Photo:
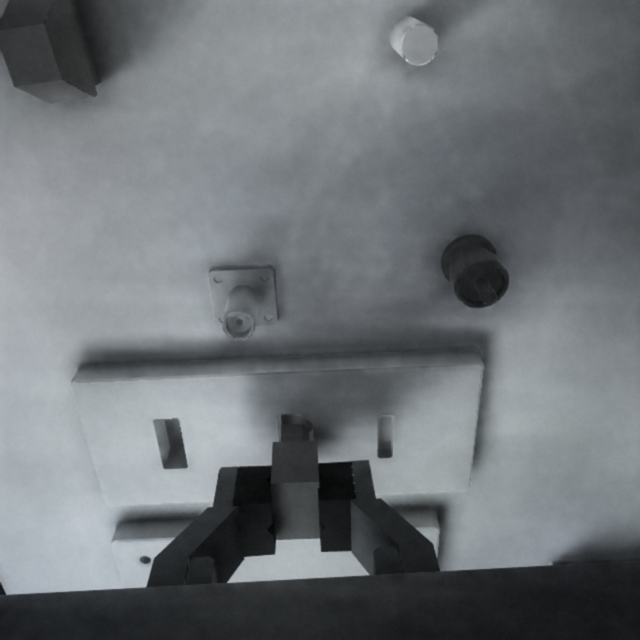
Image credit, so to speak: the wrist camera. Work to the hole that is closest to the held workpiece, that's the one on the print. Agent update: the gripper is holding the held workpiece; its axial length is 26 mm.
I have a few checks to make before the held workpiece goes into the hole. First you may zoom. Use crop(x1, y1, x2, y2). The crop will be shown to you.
crop(230, 400, 370, 540)
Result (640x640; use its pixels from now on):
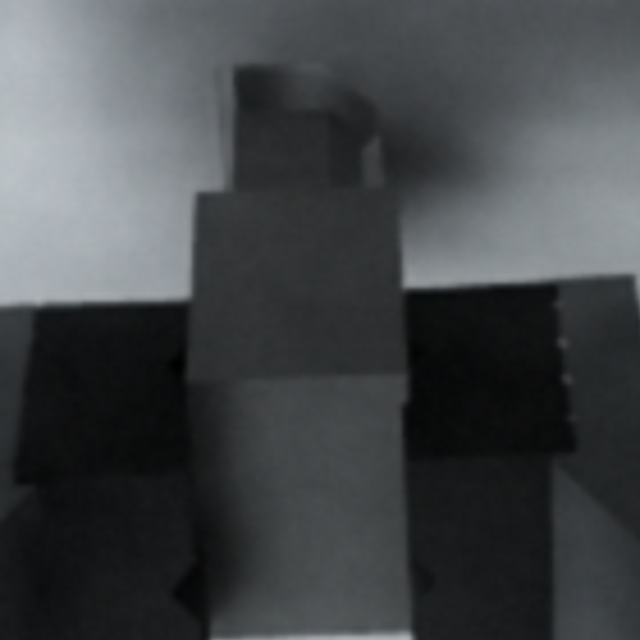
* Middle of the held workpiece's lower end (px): (301, 208)
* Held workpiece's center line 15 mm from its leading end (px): (302, 374)
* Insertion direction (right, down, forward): [-0.02, -0.50, 0.87]
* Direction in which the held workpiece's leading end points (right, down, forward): [-0.04, -0.50, 0.87]
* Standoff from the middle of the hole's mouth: 1.1 mm
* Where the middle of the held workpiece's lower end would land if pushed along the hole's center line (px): (301, 196)
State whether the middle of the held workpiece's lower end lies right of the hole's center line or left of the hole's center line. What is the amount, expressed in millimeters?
0.0 mm
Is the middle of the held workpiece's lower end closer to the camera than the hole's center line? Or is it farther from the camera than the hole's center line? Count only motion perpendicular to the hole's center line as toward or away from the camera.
Farther
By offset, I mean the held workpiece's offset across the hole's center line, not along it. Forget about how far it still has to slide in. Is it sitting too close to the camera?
No
